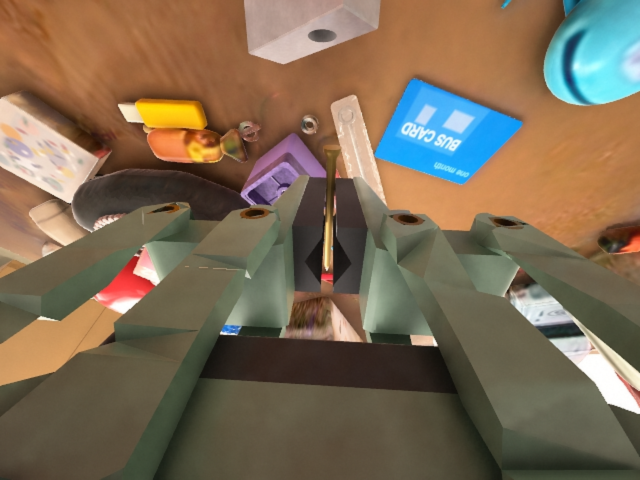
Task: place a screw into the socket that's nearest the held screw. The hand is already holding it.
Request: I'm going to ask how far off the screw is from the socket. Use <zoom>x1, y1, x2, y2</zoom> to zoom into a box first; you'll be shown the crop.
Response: <zoom>180, 0, 450, 270</zoom>
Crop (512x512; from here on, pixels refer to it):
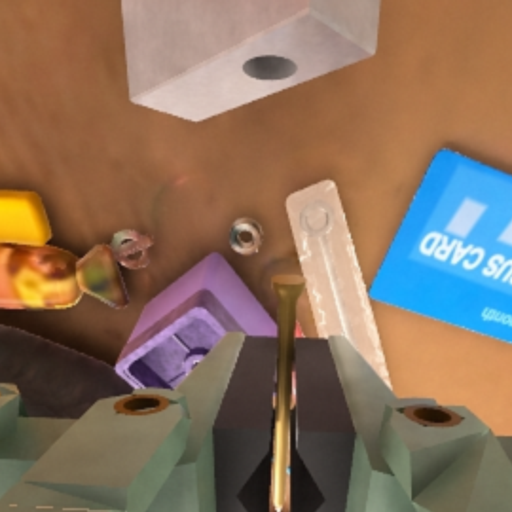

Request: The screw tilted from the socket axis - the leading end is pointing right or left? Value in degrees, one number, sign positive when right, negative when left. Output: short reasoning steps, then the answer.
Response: Leading end at (288, 279)
50 mm back along its center line: (280, 468)
If it were straight, that would be at (282, 497)
The difference has a component of 1.8 px left
At about 3.83 px/mm, that's 1.8 / 3.83 = 0.5 mm
Its back end leans asin(0.5 / 50) = 1° that way, so its leading end points right
Answer: +1

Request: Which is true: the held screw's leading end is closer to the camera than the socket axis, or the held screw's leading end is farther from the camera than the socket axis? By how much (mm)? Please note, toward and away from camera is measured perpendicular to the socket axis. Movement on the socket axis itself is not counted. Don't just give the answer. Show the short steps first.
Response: Leading end at (288, 279), socket at (269, 68)
Gap along the axis ≈ 35.1 mm
Pushed straight in, it lands at (295, 60)
Its miss has a component of 8.0 px closer to the camera
Scale that way ≈ 2.6 px/mm
Offset = 8.0 / 2.6 = 3.1 mm
Answer: Closer, 3.1 mm

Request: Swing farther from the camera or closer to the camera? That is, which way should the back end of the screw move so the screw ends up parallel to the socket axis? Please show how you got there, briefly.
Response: If it were straight, the screw would be seen about 90° from end-on
It's seen about 106° from end-on
Its back end leans 106 - 90 = 16° farther from the camera, so its leading end points closer to the camera
Answer: Closer

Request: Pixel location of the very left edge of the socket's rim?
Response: (242, 68)

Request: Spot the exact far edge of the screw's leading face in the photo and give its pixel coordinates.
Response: (288, 274)

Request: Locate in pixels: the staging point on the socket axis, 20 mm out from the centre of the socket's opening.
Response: (268, 196)

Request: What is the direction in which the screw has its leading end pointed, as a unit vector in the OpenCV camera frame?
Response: [0.01, -0.79, -0.61]

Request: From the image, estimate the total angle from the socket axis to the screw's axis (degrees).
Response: 16°
